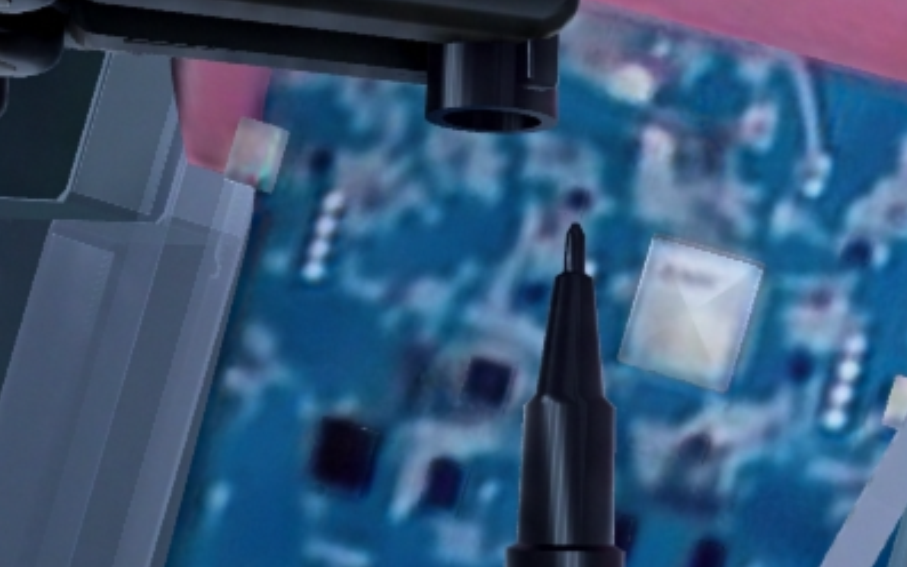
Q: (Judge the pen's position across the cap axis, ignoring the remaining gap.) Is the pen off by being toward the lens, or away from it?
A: Toward the lens, 3 mm.

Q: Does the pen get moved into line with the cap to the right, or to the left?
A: left
